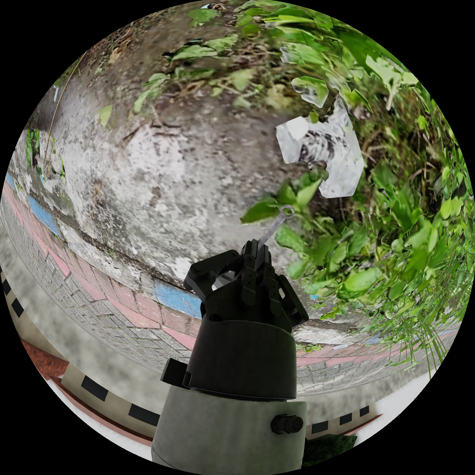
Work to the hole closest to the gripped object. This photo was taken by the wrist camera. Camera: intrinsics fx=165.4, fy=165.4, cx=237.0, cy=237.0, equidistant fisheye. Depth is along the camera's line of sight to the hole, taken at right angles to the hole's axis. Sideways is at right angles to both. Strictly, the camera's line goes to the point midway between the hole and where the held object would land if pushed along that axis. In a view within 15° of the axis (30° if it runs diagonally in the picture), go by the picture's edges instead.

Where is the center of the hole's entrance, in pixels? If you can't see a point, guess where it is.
[228, 278]
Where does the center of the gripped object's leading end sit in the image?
[232, 274]
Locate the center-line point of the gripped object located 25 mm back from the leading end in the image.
[239, 266]
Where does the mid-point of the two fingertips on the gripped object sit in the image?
[256, 250]
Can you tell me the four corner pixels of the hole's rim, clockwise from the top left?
[222, 273], [236, 280], [235, 283], [221, 276]
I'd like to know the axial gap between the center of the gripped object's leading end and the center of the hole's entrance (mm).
15.1
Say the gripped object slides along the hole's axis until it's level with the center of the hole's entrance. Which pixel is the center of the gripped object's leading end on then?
[228, 279]
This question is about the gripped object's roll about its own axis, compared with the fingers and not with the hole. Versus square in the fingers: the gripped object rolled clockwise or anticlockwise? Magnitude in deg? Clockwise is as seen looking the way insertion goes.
9.9° clockwise
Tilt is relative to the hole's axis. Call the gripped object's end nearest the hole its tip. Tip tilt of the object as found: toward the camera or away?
As found, the tip is tilted 5.3° away from the camera.
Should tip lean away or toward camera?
toward
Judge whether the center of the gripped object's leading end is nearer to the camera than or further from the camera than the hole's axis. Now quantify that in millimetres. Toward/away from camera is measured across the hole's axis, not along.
Can't tell exactly from this view: probably between 6.0 mm nearer and 5.0 mm further. I'd look again from closer, or from another side.
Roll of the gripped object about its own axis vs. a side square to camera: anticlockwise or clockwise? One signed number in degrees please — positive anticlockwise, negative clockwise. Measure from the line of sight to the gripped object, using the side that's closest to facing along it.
10.5
